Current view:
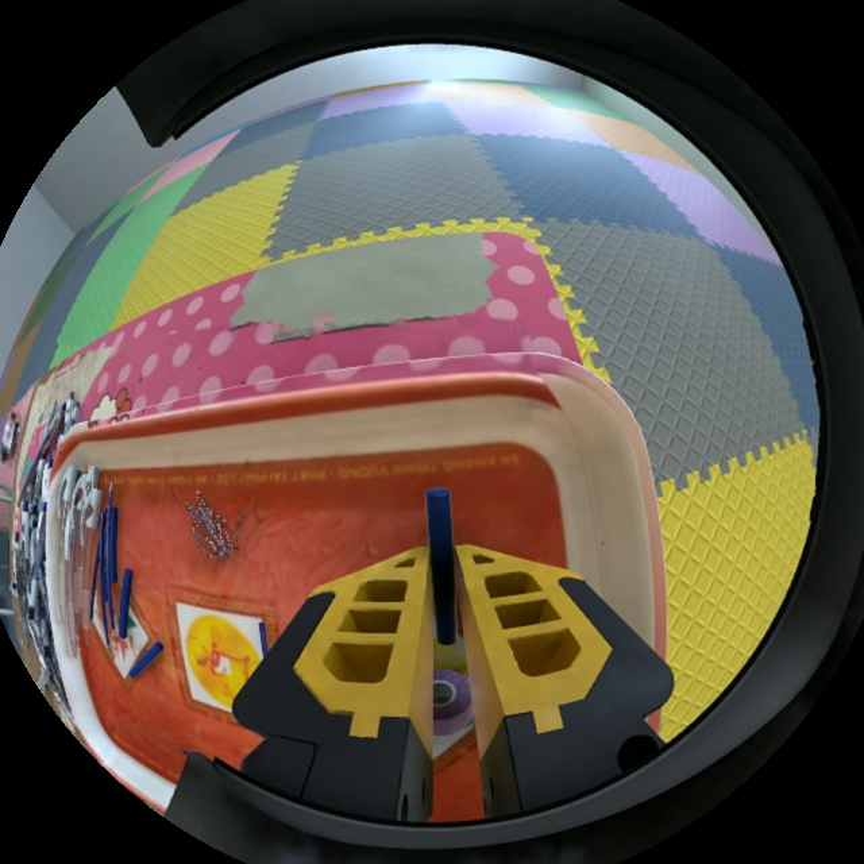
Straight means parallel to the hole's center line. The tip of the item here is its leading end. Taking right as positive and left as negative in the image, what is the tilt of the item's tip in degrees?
-2°

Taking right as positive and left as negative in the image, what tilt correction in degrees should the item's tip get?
2°

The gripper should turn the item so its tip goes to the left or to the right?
So the tip goes to the right.

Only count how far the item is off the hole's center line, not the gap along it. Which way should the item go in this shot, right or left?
It should go left.

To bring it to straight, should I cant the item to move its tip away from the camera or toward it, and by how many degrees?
Tip away from the camera, 3°

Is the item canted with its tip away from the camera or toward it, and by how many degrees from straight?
Tip toward the camera, 3°

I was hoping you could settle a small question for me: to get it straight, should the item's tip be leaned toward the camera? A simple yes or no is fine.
No

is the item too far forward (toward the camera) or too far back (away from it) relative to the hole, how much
too far back, 9.2 mm

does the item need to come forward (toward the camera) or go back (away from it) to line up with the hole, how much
forward, 9.2 mm
